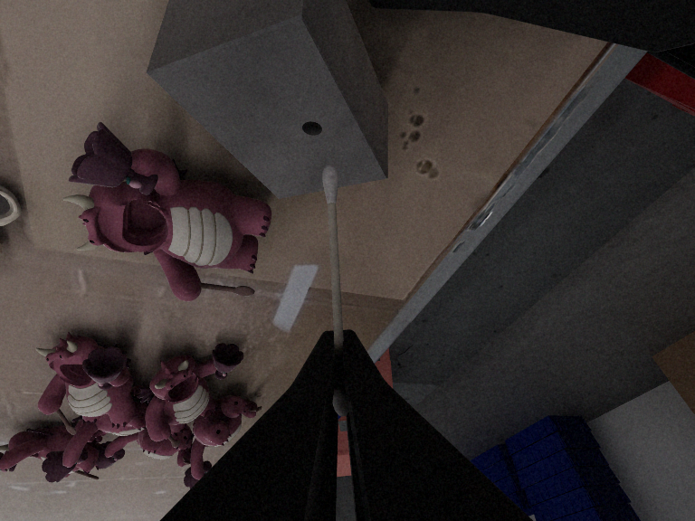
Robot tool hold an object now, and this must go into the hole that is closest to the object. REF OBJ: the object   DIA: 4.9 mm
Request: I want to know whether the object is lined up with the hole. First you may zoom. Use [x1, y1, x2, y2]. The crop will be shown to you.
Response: [210, 40, 390, 220]
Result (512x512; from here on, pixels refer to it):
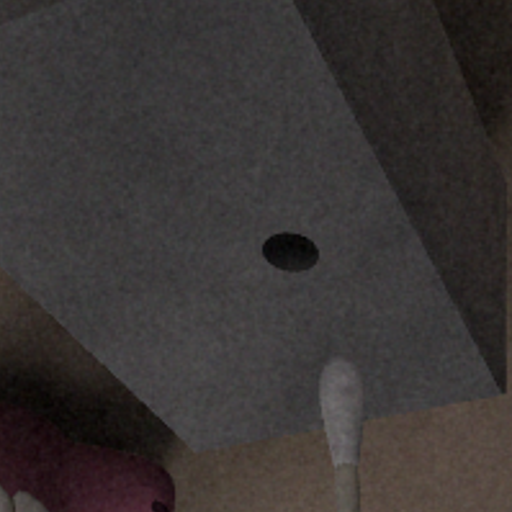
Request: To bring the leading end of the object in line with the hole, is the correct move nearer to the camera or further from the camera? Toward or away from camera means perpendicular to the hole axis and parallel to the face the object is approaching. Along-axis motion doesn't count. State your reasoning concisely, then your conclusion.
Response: Leading end at [340, 355], hole at [290, 252]
Gap along the axis ≈ 10.2 mm
Pushed straight in, it lands at [345, 280]
Its miss has a component of 21.9 px further from the camera
Scale that way ≈ 6.03 px/mm
Offset = 21.9 / 6.03 = 3.6 mm
Answer: Nearer
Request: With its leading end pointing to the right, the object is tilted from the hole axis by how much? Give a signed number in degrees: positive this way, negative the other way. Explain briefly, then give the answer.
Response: Leading end at [340, 355]
10 mm back along its center line: [344, 435]
If it were straight, that would be at [335, 434]
The difference has a component of 9.8 px to the right
At about 9.43 px/mm, that's 9.8 / 9.43 = 1.0 mm
Its tail end leans asin(1.0 / 10) = 6° that way, so its leading end points to the left
Answer: -6
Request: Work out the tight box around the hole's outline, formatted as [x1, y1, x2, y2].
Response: [262, 232, 319, 271]
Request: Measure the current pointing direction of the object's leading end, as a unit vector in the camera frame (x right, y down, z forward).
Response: [-0.06, -0.93, 0.35]
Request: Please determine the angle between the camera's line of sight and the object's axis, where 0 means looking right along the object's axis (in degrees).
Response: 55°
